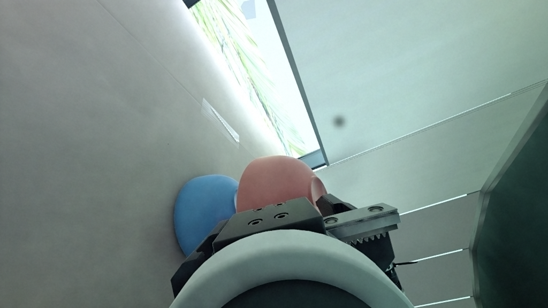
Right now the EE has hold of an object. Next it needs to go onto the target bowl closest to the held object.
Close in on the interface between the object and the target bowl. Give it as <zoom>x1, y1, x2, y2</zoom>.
<zoom>190, 118, 380, 308</zoom>
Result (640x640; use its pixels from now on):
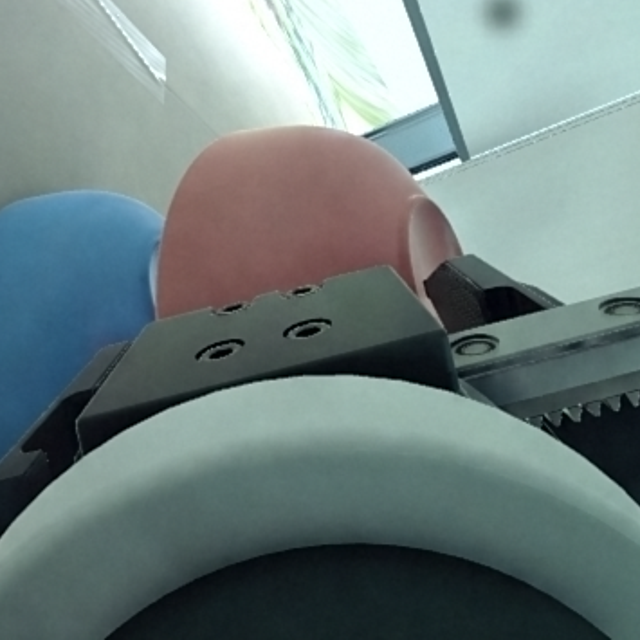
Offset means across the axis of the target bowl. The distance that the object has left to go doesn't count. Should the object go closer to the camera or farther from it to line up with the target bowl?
Farther
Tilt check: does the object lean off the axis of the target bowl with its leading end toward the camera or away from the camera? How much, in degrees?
Away, 16°
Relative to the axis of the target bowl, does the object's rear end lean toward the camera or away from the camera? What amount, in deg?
Toward, 16°
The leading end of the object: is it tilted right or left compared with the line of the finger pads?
Left
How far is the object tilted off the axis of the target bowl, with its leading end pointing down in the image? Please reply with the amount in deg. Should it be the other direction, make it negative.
-7
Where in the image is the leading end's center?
[292, 306]
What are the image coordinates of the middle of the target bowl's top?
[183, 294]
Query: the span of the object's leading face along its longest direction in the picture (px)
407 px
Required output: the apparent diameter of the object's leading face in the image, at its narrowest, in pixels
221 px
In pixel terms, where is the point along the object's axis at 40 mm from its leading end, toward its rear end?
[392, 288]
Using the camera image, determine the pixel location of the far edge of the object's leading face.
[368, 277]
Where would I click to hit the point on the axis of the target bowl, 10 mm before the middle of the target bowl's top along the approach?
[203, 287]
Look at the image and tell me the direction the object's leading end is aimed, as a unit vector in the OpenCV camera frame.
[-0.81, 0.31, 0.50]
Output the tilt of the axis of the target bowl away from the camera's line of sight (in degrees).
62°
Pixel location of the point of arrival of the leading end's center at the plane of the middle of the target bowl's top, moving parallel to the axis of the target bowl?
[167, 351]
